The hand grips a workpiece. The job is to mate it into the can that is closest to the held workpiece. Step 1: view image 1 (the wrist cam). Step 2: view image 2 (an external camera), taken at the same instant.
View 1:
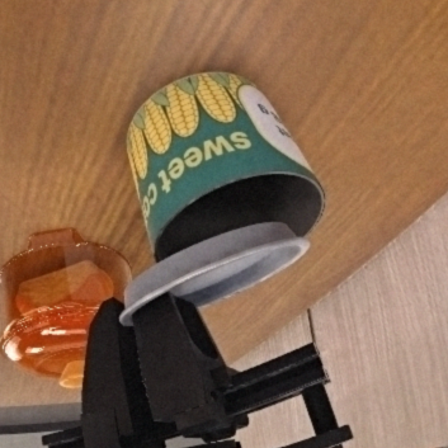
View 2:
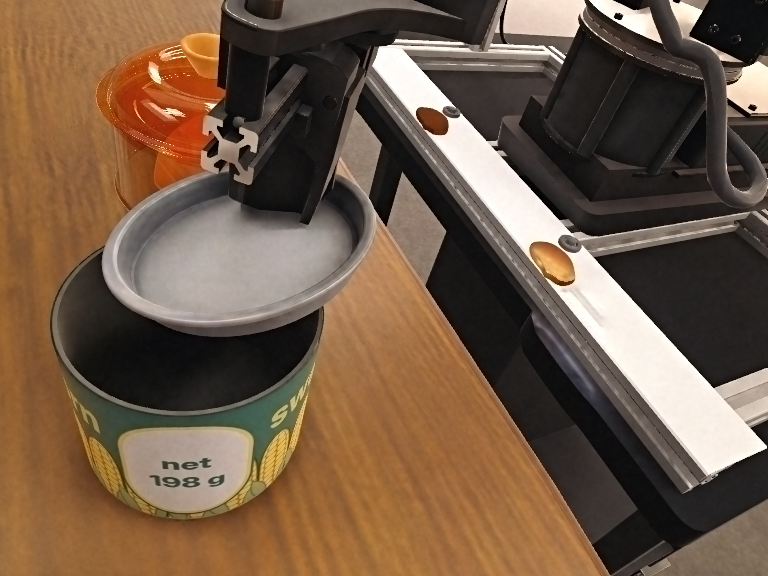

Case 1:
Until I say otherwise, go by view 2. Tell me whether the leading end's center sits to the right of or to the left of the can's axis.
Right
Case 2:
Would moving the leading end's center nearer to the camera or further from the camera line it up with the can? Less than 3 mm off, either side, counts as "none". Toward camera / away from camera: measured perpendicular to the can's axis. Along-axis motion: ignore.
Nearer
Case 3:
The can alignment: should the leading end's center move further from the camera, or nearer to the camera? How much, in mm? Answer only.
9.6 mm nearer
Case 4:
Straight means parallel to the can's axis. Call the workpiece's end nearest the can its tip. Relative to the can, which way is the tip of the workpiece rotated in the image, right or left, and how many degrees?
Right, 14 degrees
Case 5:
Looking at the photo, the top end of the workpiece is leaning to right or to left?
left
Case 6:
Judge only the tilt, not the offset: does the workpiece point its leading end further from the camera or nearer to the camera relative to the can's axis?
Nearer
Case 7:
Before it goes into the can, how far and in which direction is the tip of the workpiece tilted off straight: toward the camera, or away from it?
6° toward the camera
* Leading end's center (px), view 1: [207, 265]
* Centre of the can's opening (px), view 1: [242, 233]
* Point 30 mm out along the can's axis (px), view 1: [272, 308]
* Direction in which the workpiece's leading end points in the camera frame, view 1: [-0.36, -0.88, 0.30]
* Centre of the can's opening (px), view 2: [197, 305]
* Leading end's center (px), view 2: [249, 254]
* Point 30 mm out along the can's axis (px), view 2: [195, 213]
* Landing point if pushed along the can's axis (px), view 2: [247, 280]
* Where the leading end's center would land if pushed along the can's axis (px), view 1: [199, 241]
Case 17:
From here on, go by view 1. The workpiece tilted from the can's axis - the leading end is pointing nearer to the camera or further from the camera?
Nearer
